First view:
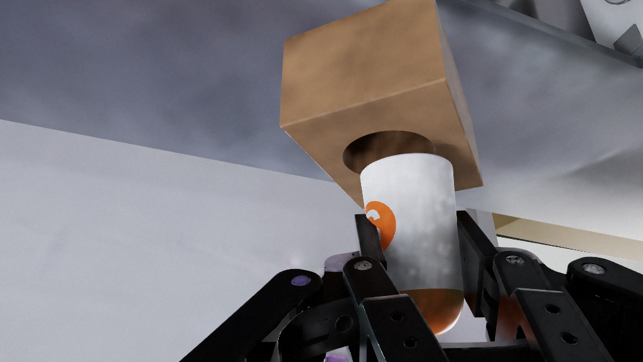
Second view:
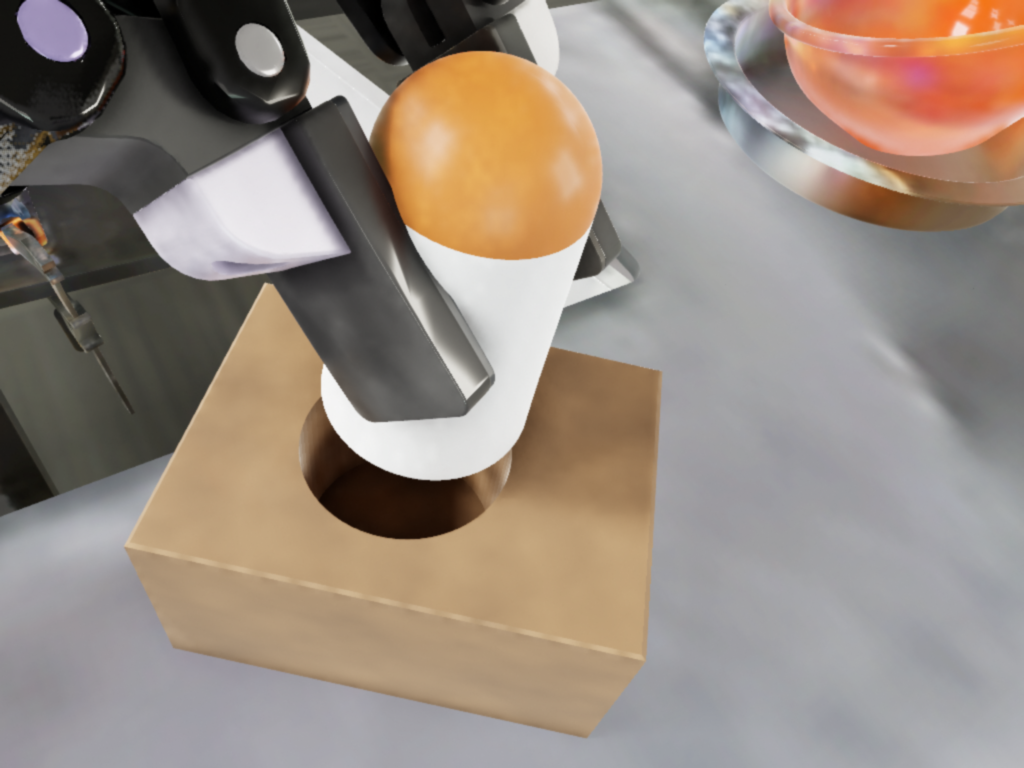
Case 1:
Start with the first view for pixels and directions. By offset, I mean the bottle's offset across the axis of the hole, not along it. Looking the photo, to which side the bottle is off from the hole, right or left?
Right
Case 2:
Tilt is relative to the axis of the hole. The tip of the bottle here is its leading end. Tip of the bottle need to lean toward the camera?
No
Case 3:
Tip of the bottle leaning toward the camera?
Yes
